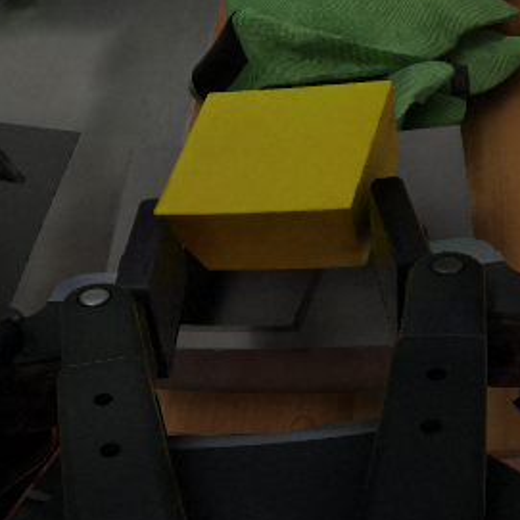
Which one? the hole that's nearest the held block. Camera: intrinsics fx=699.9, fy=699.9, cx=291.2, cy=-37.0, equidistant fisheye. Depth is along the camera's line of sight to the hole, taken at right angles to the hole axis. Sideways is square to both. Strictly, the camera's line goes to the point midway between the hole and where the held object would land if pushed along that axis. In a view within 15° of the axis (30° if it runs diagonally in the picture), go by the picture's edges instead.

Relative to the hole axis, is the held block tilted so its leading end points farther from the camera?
yes
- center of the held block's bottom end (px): (304, 216)
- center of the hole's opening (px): (239, 276)
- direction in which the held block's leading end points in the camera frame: [0.17, 0.63, 0.75]
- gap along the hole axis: 21.4 mm
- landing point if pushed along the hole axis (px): (318, 252)
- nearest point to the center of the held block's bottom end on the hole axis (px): (217, 243)
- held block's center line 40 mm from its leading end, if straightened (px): (269, 124)
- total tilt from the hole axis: 9 degrees
